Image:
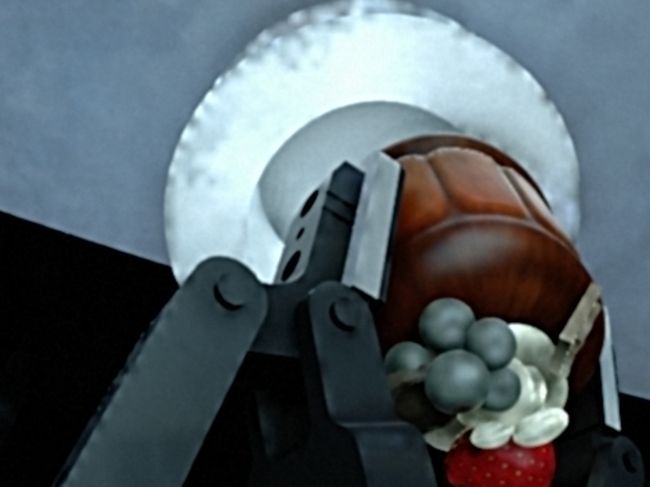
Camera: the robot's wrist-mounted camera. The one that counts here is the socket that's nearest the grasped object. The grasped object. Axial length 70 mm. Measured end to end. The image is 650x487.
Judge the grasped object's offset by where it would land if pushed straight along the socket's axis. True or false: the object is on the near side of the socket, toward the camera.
False
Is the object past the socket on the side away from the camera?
Yes
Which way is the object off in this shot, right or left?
It's off to the right.
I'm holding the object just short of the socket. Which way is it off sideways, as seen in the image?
Right.
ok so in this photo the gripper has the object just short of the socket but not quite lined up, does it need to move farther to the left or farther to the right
farther to the left
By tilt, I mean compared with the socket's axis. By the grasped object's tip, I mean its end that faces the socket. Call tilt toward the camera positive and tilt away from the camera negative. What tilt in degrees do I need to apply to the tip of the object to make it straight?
+1.6°
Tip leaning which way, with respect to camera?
Away from the camera.
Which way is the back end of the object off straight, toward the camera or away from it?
Toward the camera, by 1.6°.
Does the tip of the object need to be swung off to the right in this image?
Yes.
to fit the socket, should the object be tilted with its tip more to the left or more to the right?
right
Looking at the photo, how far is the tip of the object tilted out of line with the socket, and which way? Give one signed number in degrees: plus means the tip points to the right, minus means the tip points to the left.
-3.6°
